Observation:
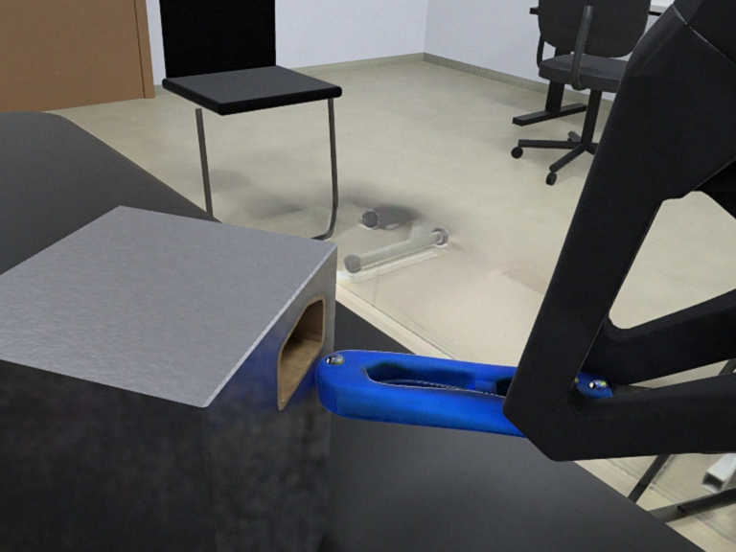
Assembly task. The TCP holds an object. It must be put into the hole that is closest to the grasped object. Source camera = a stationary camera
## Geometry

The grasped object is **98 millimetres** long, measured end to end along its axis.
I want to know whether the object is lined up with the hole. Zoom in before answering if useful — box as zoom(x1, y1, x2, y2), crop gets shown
zoom(180, 160, 490, 470)
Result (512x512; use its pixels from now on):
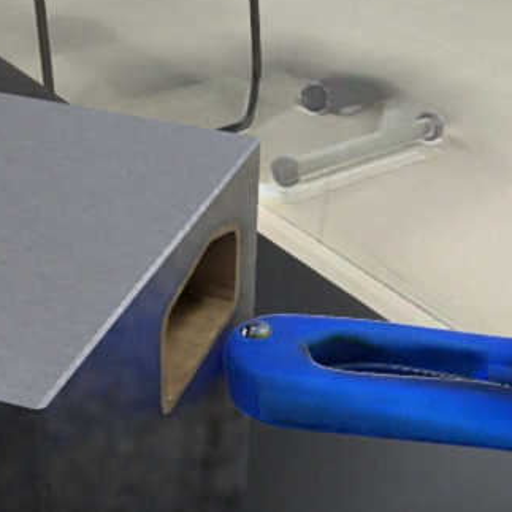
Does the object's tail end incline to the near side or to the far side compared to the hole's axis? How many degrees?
near side, 4°
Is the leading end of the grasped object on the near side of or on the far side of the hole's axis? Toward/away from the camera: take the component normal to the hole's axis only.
far side
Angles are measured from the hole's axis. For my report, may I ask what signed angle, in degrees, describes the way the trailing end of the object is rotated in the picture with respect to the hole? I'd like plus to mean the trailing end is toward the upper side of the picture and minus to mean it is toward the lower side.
+6°
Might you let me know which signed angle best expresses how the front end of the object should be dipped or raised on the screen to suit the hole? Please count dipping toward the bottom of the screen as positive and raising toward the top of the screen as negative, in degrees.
-6°
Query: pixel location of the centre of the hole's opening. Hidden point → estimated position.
[203, 302]
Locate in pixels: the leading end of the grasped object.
[227, 359]
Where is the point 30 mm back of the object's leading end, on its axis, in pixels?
[447, 381]
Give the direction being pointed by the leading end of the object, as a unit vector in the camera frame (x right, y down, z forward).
[-0.96, -0.06, 0.27]
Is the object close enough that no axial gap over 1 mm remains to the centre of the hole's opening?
yes
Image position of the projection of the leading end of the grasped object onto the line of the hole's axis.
[210, 304]
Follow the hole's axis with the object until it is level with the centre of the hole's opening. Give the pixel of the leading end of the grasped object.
[222, 358]
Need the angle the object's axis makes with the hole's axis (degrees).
7°
